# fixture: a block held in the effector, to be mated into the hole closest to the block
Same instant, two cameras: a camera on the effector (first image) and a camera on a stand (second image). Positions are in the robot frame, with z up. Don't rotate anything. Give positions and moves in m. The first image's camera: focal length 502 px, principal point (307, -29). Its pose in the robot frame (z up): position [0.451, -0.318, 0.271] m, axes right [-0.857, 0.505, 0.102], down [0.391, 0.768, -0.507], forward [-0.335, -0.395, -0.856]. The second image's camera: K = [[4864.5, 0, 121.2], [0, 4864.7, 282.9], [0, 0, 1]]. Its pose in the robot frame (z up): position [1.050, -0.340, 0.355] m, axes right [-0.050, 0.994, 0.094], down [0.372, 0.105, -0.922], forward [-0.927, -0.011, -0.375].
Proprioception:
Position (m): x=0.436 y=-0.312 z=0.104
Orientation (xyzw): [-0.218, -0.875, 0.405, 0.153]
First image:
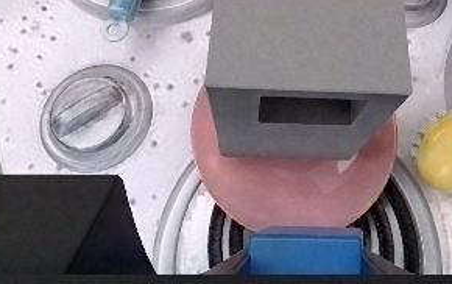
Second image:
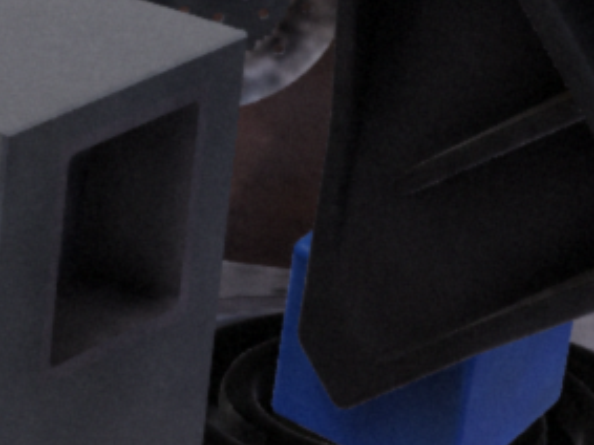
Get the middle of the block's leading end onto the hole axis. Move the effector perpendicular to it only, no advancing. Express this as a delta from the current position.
x=0.000 y=0.000 z=-0.004
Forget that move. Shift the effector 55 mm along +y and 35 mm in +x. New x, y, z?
x=0.471 y=-0.257 z=0.104
